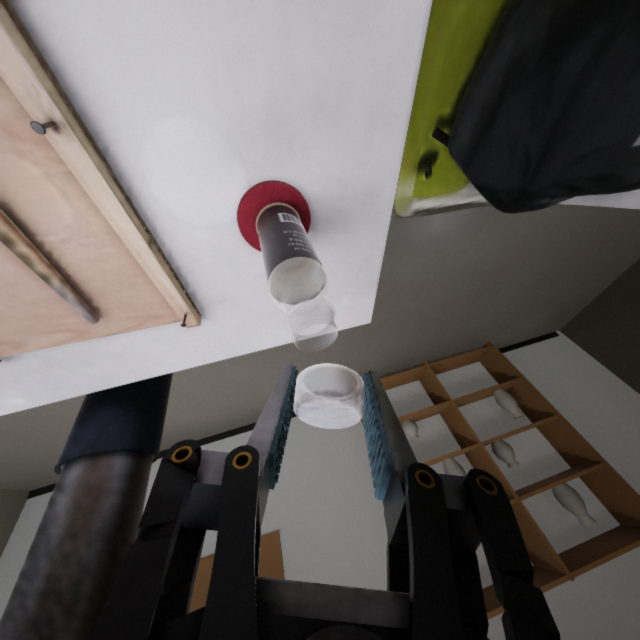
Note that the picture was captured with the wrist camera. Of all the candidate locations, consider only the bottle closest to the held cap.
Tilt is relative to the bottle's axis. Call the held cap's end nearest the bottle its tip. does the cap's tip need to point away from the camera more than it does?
no
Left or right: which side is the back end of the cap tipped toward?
Left
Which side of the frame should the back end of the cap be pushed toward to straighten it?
Right
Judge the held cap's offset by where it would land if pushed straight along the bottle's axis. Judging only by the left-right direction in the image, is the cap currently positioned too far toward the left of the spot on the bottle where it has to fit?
Yes
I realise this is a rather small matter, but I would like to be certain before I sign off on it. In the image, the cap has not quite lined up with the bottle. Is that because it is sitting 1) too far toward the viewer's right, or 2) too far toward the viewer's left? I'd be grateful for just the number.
2
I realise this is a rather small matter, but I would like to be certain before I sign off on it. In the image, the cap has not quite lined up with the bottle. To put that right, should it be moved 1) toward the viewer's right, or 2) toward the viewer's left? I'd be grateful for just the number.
1
